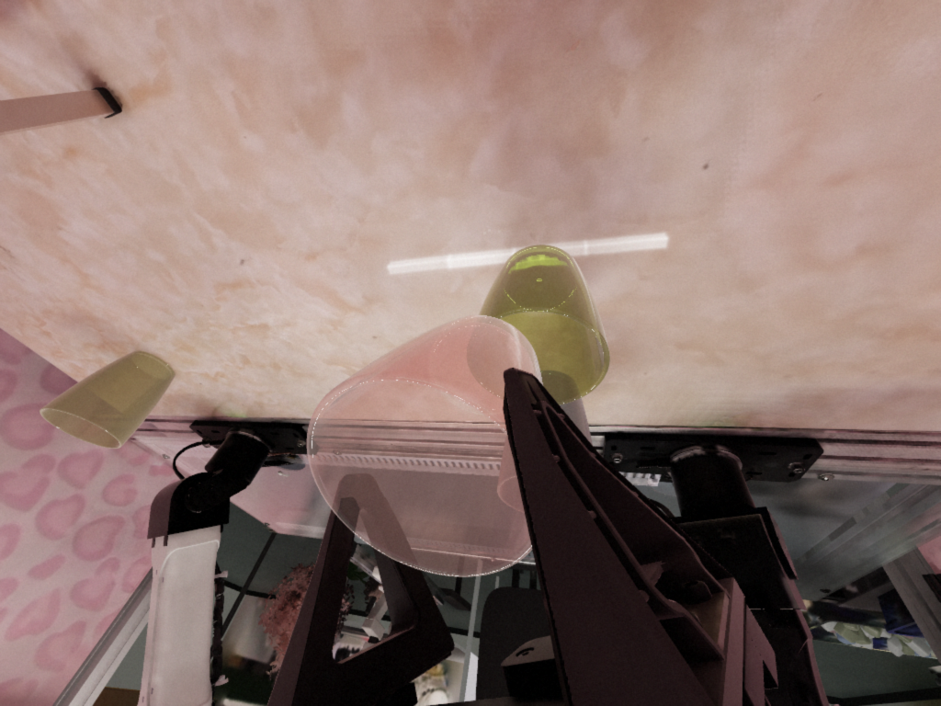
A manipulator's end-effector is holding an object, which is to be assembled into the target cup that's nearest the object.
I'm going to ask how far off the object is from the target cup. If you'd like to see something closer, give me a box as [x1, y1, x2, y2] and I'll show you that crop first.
[310, 180, 750, 620]
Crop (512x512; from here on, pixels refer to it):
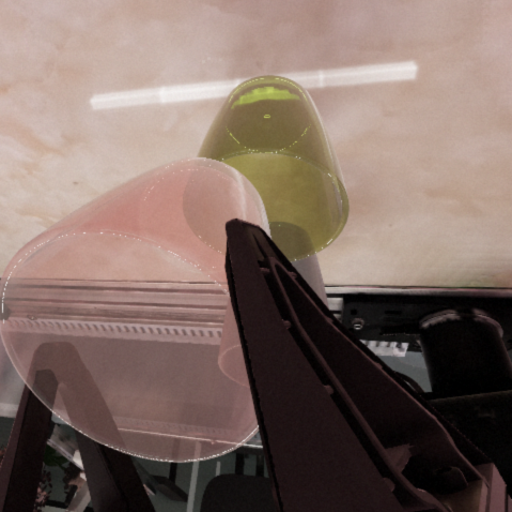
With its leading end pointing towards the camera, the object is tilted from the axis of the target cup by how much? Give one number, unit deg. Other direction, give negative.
-19.6
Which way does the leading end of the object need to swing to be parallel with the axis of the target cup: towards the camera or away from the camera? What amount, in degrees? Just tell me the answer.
19.6° towards
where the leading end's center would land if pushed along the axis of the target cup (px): (206, 194)
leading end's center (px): (201, 218)
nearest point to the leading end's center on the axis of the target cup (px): (261, 239)
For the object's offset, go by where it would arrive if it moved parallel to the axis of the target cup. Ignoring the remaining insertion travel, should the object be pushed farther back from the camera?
Yes.
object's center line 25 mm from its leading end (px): (187, 244)
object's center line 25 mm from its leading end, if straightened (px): (193, 260)
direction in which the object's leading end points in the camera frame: [0.27, -0.40, 0.88]
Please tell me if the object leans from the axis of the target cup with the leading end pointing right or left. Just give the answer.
right
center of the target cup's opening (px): (262, 214)
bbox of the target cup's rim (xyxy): [188, 155, 343, 261]
